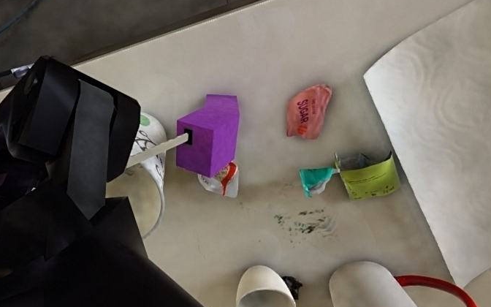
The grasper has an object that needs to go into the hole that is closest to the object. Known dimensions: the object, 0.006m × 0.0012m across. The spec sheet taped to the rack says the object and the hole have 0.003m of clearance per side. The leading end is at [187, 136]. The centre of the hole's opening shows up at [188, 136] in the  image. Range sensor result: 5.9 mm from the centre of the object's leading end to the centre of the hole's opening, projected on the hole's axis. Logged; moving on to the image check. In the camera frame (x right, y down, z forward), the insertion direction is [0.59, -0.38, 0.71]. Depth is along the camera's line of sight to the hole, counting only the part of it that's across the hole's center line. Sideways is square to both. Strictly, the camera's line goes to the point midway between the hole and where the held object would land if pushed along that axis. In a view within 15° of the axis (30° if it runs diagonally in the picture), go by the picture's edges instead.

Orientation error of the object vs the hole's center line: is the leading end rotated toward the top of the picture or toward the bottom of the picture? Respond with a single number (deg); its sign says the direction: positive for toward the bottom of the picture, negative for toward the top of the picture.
4

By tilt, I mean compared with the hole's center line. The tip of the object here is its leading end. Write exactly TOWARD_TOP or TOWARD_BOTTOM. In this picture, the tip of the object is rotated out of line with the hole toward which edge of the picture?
TOWARD_BOTTOM

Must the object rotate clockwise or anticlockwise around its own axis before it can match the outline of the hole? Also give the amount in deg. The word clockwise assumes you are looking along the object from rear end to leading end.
Can't tell exactly from this view: somewhere between 13° clockwise and 25° anticlockwise. I'd look again from closer, or from another side.

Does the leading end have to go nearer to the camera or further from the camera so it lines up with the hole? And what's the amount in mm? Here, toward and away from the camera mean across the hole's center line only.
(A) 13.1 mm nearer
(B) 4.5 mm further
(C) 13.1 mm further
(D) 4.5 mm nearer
B

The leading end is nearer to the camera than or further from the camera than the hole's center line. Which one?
nearer
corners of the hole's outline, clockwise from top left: [184, 128], [192, 130], [191, 145], [183, 142]
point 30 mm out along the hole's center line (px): [163, 150]
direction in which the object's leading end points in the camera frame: [0.60, -0.31, 0.73]
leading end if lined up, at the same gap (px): [183, 139]
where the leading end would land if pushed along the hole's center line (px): [192, 134]
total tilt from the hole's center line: 4°
